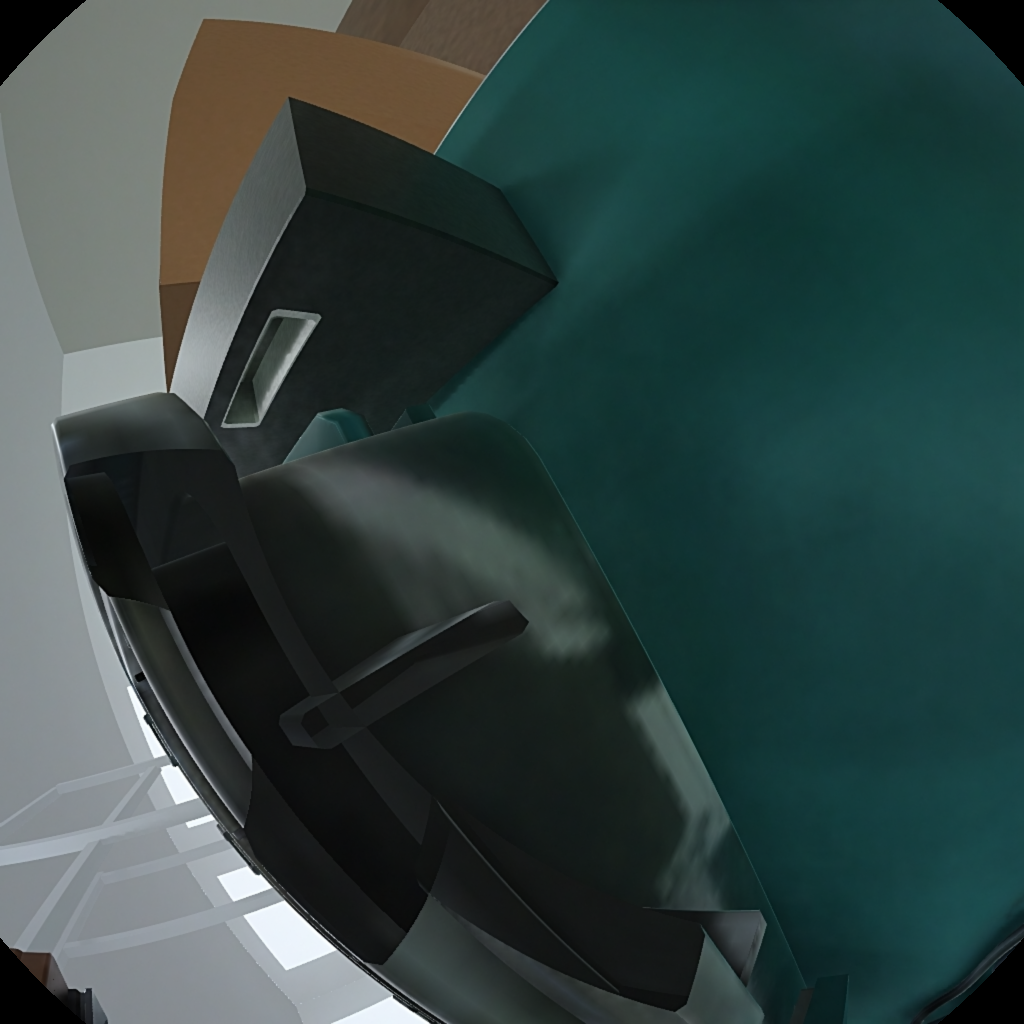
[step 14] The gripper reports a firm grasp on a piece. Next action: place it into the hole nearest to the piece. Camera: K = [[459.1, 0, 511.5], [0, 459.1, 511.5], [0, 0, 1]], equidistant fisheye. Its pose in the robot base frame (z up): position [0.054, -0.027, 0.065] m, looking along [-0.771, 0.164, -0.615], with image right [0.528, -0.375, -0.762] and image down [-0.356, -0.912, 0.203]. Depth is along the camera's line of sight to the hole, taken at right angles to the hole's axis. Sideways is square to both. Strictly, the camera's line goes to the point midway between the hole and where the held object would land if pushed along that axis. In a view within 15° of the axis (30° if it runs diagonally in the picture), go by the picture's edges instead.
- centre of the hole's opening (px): (263, 377)
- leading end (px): (305, 442)
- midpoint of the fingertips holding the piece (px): (769, 1017)
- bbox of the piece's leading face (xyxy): [271, 402, 349, 477]
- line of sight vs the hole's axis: 55°
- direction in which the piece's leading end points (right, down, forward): [-0.49, -0.87, 0.00]
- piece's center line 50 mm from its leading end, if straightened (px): (402, 721)
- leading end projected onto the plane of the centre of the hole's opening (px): (292, 384)
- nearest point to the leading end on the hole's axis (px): (275, 437)
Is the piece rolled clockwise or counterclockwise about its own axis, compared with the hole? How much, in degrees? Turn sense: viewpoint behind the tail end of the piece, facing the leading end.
clockwise, 1°
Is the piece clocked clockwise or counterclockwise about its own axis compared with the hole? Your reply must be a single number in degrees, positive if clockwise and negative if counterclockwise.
1
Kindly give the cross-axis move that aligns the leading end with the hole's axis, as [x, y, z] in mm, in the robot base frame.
[3.5, 0.0, 6.0]
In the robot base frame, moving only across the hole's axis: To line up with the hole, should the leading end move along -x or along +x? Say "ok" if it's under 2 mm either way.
+x
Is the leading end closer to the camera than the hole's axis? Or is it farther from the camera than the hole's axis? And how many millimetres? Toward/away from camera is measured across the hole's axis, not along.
farther, 4.9 mm
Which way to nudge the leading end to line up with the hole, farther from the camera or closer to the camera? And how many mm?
closer, 4.9 mm
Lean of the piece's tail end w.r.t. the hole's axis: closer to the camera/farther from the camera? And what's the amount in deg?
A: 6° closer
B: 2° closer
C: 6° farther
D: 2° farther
C
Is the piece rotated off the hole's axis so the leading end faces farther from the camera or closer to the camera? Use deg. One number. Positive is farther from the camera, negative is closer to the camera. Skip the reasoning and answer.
-6
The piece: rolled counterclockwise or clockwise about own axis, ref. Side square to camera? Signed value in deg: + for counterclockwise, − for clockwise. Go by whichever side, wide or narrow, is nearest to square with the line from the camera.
-33
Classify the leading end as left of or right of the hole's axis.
right
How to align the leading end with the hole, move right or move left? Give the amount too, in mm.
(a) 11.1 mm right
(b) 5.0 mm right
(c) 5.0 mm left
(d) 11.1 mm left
c
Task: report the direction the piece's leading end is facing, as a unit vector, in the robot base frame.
[0.05, 0.98, 0.20]
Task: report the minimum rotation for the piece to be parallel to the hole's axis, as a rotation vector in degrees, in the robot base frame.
[-11, 0, 3]
